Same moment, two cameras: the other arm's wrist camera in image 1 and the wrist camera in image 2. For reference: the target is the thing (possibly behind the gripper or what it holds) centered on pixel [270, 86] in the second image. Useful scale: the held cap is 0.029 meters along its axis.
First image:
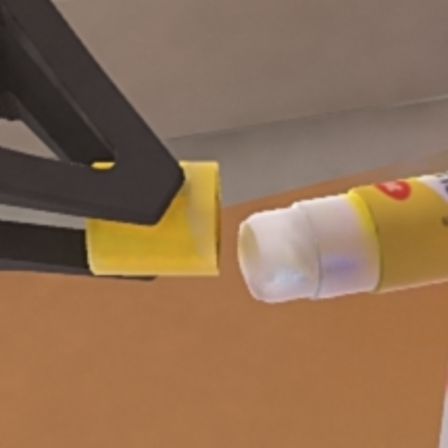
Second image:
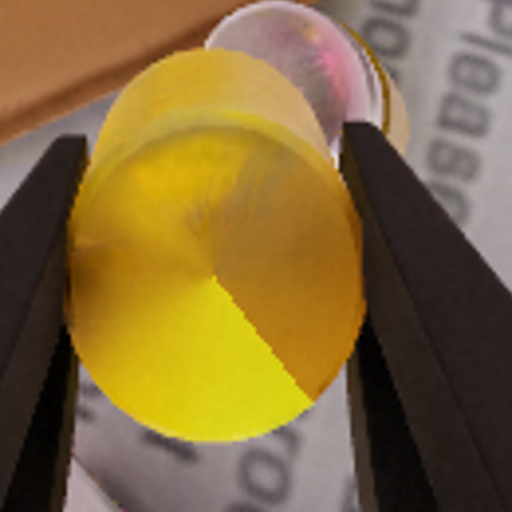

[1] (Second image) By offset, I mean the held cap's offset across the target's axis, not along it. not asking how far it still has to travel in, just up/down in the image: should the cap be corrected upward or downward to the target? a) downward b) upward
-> b

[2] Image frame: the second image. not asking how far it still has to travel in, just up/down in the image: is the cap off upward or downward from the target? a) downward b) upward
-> a

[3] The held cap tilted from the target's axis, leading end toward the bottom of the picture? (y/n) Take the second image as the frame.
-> No

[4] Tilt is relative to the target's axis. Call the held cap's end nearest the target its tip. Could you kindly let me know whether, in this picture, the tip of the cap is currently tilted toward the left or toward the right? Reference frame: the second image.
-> The tip is tilted toward the left.
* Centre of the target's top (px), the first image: (244, 261)
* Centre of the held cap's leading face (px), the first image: (217, 218)
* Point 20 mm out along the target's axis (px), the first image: (161, 276)
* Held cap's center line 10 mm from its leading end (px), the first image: (174, 218)
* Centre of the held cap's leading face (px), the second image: (210, 171)
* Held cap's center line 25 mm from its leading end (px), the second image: (213, 258)
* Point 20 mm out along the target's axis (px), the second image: (239, 71)
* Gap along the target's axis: 5.1 mm
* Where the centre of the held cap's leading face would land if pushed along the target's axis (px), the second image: (219, 171)
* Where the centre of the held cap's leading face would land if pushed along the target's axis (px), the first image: (238, 215)
